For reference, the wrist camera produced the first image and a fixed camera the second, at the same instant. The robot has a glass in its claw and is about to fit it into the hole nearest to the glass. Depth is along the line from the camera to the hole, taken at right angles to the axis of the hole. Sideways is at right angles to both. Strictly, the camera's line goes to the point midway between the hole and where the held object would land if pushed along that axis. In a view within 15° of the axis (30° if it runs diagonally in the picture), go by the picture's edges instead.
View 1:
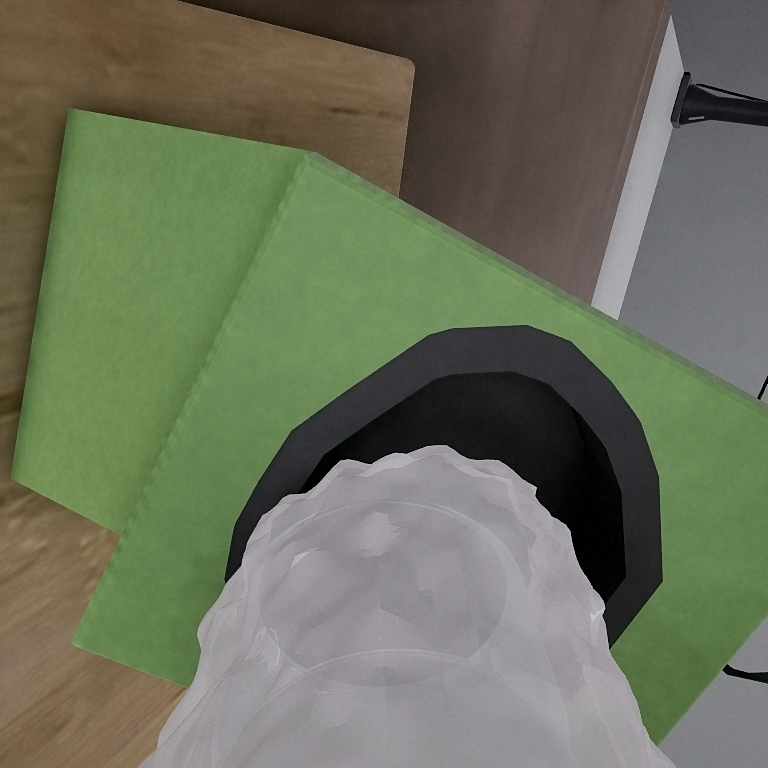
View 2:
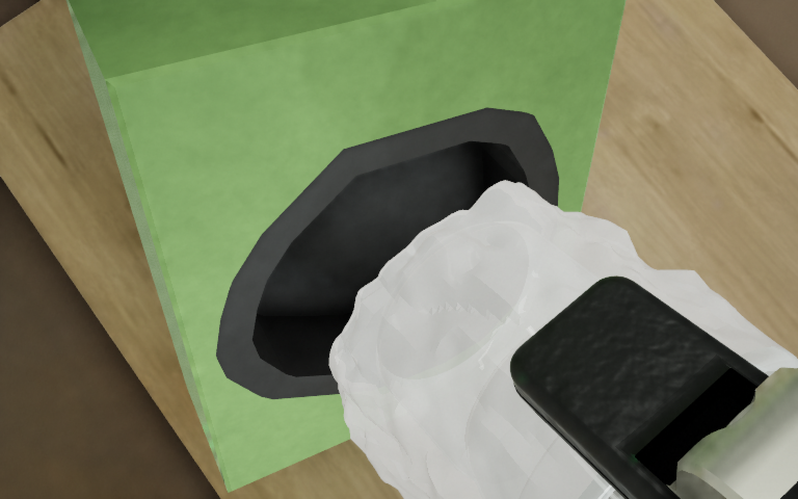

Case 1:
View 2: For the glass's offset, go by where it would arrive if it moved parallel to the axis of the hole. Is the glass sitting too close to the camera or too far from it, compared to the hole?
Too far
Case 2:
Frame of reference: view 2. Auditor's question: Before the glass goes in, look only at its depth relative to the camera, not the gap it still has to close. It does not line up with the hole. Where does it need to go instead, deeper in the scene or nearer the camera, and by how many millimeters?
Nearer the camera, 9 mm
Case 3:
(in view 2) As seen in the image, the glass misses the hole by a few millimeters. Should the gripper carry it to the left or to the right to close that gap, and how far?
To the left, 4 mm
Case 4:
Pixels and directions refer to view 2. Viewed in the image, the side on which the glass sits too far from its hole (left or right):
Right
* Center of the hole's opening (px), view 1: [457, 554]
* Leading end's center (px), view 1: [399, 591]
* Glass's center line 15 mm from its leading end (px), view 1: [406, 671]
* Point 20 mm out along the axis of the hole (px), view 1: [479, 640]
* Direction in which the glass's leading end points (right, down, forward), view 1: [-0.04, -0.44, 0.90]
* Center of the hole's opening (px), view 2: [403, 273]
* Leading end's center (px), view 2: [446, 300]
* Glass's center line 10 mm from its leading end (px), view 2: [478, 329]
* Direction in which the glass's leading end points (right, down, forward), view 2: [-0.56, -0.52, 0.65]
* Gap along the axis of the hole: 5 mm
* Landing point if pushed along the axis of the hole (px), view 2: [435, 285]
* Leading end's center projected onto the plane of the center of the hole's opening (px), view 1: [397, 574]
